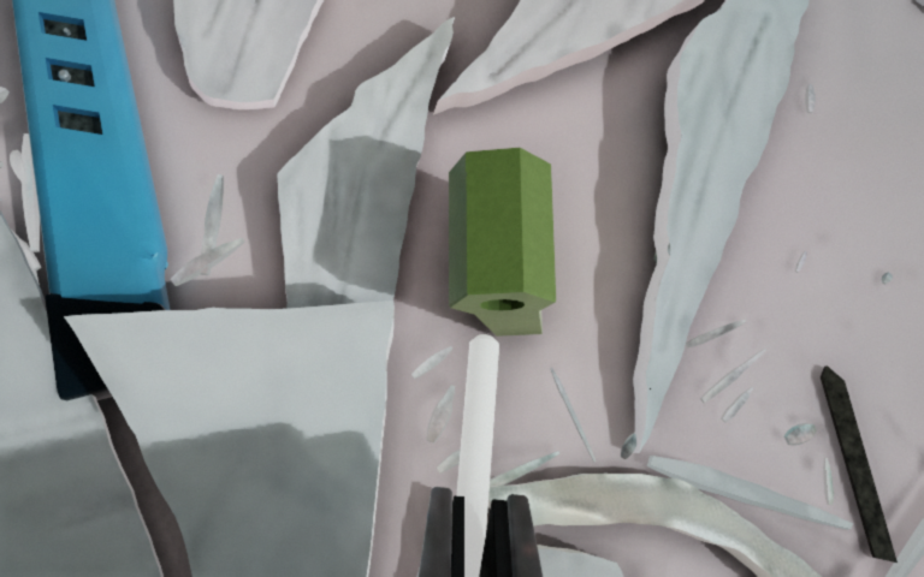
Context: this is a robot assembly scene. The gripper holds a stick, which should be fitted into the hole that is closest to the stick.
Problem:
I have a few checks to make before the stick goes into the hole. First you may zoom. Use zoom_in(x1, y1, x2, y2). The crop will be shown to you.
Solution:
zoom_in(370, 270, 590, 490)
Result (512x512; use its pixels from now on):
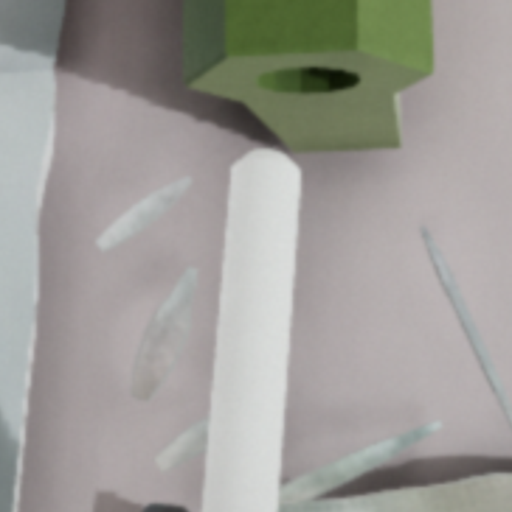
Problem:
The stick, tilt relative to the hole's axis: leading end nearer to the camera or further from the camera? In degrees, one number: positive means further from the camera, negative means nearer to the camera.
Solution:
+8
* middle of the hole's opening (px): (307, 80)
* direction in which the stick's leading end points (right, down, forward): [0.08, -0.91, 0.40]
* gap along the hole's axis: 7.1 mm
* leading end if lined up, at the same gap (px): (309, 150)
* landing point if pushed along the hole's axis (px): (266, 87)
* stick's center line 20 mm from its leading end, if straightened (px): (270, 355)
